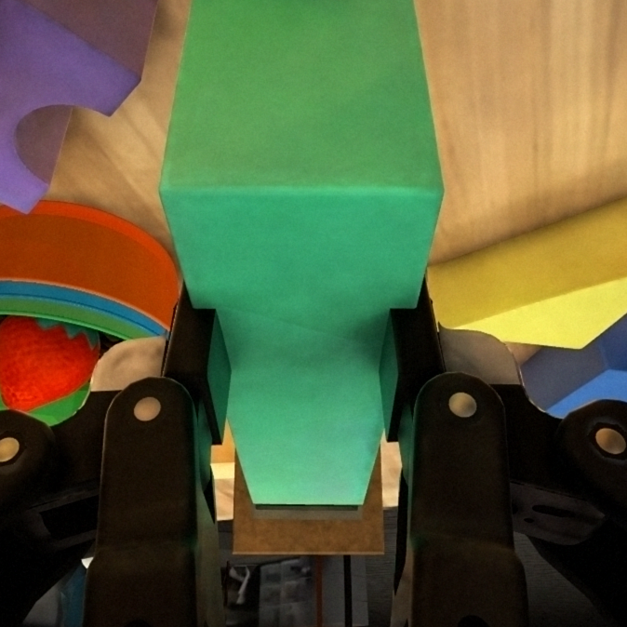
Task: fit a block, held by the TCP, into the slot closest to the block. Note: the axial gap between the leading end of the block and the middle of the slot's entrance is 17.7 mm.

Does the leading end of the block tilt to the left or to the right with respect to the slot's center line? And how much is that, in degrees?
1 deg right
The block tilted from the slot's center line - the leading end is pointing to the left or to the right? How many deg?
1 deg right
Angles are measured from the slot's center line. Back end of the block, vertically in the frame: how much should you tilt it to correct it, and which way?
17°, down
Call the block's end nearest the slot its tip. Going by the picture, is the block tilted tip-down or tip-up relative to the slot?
tip-down
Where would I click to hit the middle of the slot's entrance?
(305, 404)
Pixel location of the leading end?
(307, 398)
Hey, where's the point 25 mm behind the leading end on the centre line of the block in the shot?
(306, 368)
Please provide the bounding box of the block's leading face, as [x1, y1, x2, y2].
[252, 310, 362, 505]
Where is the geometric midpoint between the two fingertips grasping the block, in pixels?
(304, 253)
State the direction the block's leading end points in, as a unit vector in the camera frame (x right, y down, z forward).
[0.03, 0.54, 0.84]
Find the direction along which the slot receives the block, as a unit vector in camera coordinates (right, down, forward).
[0.01, 0.28, 0.96]
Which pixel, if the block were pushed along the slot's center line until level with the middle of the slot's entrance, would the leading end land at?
(307, 404)
